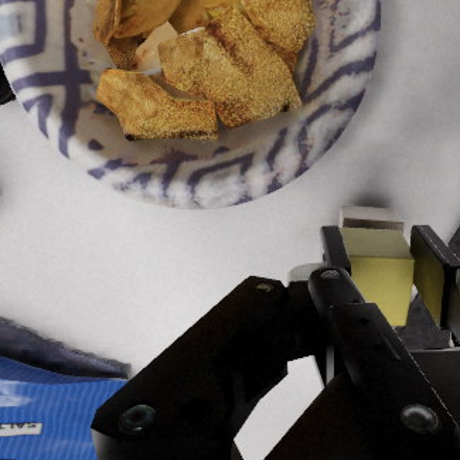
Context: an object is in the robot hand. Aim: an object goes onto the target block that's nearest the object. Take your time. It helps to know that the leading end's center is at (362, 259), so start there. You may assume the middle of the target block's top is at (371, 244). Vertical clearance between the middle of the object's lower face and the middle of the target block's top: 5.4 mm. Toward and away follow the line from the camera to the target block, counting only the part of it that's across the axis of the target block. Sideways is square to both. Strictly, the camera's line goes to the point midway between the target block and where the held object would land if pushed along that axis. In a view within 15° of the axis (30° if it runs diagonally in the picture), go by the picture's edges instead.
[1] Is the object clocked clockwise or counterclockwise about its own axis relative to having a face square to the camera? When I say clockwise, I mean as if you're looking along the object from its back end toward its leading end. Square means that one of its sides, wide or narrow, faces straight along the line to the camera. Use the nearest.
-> Clockwise
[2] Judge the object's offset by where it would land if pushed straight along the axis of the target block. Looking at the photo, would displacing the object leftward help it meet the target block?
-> No
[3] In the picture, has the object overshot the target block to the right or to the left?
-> It has overshot to the left.
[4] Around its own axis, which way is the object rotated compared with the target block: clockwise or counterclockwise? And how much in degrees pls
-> 0 degrees
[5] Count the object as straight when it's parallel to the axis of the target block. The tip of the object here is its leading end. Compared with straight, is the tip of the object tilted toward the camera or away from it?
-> The tip is tilted 8° toward the camera.
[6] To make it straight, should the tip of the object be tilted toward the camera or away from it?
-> The tip should be tilted 8° away from the camera.
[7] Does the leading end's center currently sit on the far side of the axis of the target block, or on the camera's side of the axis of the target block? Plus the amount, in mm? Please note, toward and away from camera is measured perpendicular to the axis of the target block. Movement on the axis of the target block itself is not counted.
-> 3.0 mm to the far side
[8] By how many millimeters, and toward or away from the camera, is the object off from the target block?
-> 3.0 mm away from the camera.
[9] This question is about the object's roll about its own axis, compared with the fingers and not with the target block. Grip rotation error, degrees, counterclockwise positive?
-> -6°
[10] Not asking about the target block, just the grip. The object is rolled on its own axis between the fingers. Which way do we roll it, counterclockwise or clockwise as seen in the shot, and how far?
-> Counterclockwise, 6°
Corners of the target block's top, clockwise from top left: (343, 217), (405, 222), (398, 269), (338, 265)
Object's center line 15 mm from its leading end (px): (369, 275)
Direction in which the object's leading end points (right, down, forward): [-0.03, -0.34, 0.94]
